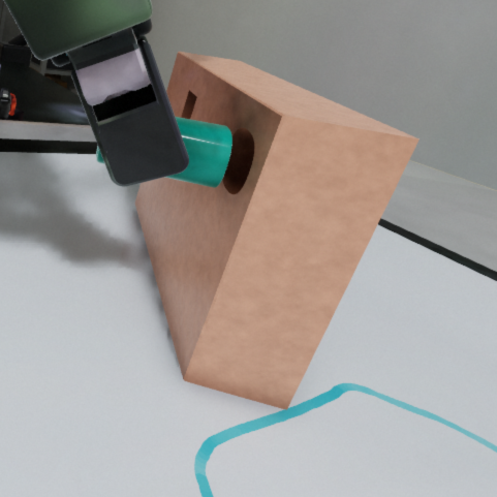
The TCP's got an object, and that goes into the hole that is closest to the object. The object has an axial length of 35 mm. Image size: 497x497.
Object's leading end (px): x=220, y=156
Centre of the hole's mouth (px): x=237, y=160
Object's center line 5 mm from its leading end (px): x=202, y=153
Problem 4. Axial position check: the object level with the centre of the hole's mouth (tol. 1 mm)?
No
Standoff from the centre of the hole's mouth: 3.9 mm
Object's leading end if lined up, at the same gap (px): x=222, y=157
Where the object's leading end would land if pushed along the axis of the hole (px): x=234, y=159
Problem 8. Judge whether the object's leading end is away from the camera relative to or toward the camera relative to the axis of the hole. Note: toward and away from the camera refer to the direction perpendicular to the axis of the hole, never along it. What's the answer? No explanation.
Away
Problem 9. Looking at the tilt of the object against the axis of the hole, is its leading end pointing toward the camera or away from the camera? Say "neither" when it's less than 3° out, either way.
Toward
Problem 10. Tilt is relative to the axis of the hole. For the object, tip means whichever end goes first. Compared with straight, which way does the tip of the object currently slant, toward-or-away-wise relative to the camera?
Toward the camera
